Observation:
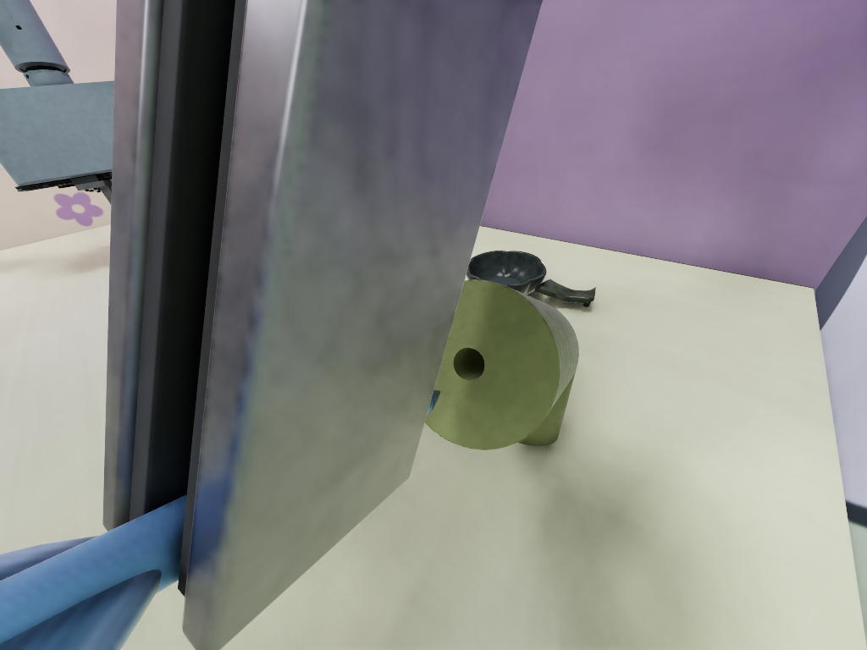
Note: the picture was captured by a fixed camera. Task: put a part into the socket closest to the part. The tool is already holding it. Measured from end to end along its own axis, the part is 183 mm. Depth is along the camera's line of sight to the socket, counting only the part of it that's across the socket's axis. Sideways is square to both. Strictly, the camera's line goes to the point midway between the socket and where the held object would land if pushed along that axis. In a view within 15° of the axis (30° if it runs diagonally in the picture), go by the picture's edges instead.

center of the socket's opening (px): (468, 364)
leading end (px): (439, 391)
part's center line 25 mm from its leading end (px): (383, 424)
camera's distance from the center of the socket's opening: 8.5 cm
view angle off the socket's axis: 23°
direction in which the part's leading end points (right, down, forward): [0.44, -0.05, 0.89]
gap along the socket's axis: 6.8 mm
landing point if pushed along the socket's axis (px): (451, 387)
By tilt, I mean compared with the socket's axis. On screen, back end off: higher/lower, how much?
Lower, 5°
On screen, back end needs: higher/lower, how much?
Higher, 5°
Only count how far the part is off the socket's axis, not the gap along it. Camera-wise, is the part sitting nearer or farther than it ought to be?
farther
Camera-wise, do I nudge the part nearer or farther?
nearer
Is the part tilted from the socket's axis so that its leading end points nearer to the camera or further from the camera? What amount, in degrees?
1° further
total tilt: 5°
